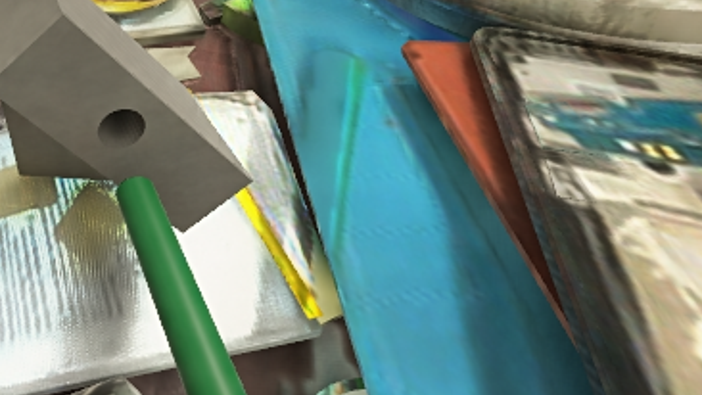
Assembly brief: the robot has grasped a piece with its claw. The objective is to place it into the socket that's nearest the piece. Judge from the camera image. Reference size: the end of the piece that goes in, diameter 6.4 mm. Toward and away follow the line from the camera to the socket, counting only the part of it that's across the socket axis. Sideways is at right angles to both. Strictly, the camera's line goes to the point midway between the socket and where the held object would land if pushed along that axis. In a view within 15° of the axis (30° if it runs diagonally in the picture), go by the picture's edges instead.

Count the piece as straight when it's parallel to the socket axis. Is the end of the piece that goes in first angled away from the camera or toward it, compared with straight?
toward
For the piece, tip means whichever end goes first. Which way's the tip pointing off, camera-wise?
Toward the camera.
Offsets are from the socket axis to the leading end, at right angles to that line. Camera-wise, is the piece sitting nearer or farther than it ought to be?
farther
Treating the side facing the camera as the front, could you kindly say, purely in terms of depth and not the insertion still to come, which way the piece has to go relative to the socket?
Toward the front
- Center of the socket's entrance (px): (121, 129)
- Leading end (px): (133, 187)
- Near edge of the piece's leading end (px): (128, 176)
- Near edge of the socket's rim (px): (113, 111)
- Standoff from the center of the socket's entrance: 4.9 mm
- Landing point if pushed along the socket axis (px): (123, 165)
